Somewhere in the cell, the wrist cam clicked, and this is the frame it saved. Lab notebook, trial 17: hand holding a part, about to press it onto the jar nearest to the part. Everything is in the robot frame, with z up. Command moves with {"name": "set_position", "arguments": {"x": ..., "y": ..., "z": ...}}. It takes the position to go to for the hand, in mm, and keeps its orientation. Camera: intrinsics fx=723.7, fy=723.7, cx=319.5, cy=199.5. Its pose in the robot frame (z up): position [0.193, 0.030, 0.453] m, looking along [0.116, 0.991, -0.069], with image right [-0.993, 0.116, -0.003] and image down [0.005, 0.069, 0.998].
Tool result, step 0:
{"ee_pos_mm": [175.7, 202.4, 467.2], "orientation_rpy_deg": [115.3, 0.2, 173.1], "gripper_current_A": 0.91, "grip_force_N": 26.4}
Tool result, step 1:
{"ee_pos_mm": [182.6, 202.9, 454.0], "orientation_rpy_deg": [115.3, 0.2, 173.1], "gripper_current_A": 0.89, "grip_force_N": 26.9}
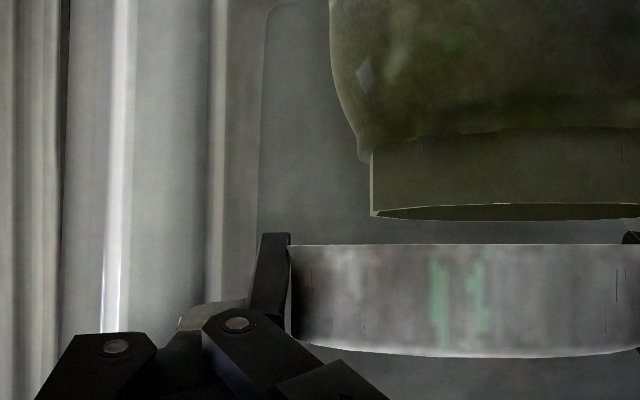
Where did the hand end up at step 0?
[175.7, 202.4, 467.2]
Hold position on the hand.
{"name": "set_position", "arguments": {"x": 182.6, "y": 202.9, "z": 454.0}}
